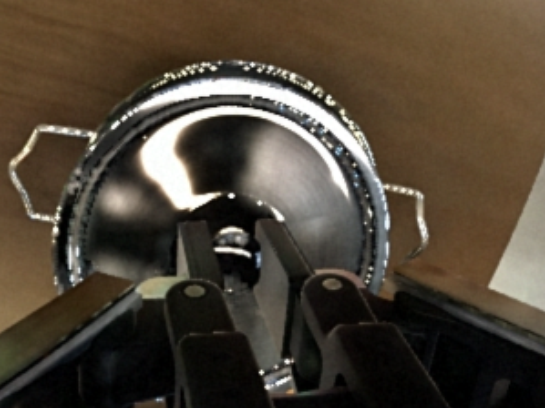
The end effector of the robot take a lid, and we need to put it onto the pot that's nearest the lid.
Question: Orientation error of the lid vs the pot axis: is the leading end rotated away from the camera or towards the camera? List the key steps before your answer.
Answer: Leading end at x=226, y=251
10 mm back along its center line: x=232, y=262
If it were straight, that would be at x=227, y=269
The difference has a component of 6.6 px towards the camera
At about 3.23 px/mm, that's 6.6 / 3.23 = 2.0 mm
Its back end leans asin(2.0 / 10) = 12° that way, so its leading end points away from the camera
So: Away
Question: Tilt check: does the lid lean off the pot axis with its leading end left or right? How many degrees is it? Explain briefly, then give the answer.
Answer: Leading end at x=226, y=251
10 mm back along its center line: x=232, y=262
If it were straight, that would be at x=227, y=269
The difference has a component of 5.3 px right
At about 3.72 px/mm, that's 5.3 / 3.72 = 1.4 mm
Its back end leans asin(1.4 / 10) = 8° that way, so its leading end points left
So: 8° left
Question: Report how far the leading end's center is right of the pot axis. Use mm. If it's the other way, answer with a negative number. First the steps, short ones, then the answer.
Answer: Leading end at x=226, y=251, pot at x=227, y=216
Gap along the axis ≈ 24.6 mm
Pushed straight on, it lands at x=223, y=215
Its miss has a component of 4.2 px left
Scale that way ≈ 3.13 px/mm
Offset = 4.2 / 3.13 = 1.3 mm
So: -1.3
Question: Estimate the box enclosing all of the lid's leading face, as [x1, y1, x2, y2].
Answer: [74, 99, 367, 385]
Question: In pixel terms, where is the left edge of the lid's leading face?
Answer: x=75, y=268
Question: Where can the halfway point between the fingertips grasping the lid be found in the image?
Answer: x=228, y=253
